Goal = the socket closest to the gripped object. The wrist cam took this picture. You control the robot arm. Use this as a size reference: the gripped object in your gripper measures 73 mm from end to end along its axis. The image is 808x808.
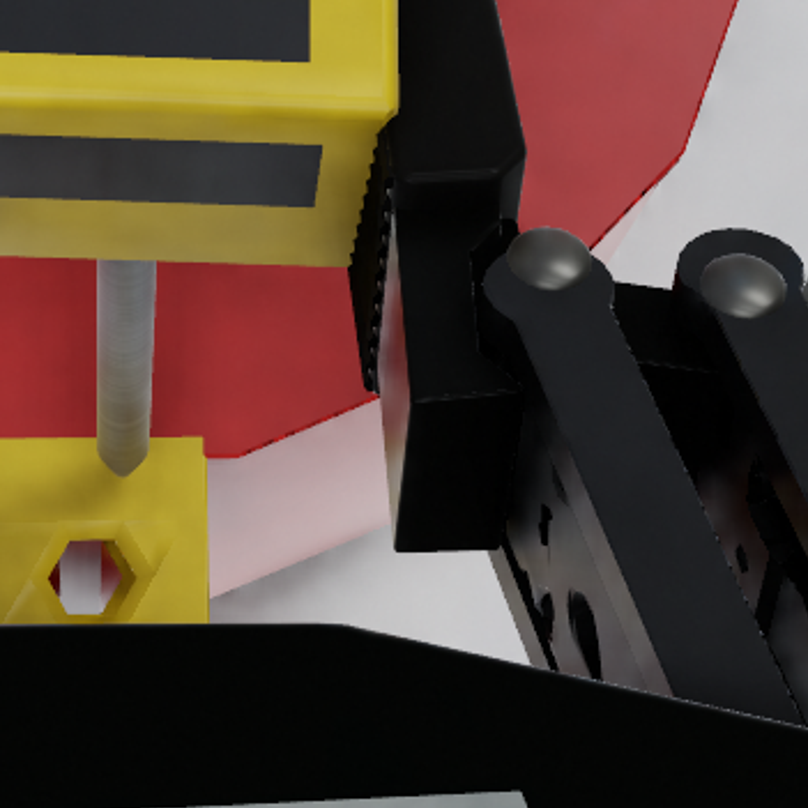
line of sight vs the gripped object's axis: 21 deg
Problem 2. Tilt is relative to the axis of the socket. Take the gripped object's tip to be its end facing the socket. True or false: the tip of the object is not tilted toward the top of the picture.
True
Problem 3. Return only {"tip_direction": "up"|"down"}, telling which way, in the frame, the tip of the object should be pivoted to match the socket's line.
{"tip_direction": "up"}
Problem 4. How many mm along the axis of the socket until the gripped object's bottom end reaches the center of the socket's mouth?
Unclear from nearly end-on: about 0 to 12 mm. A look from the side would settle it.
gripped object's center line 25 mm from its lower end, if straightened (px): [126, 399]
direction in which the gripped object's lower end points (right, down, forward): [-0.03, 0.50, 0.87]
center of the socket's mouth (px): [91, 575]
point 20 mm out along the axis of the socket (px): [92, 530]
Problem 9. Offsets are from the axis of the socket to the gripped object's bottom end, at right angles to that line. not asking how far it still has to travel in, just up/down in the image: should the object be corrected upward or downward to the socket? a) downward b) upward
a
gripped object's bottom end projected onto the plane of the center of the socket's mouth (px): [122, 473]
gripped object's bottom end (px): [122, 469]
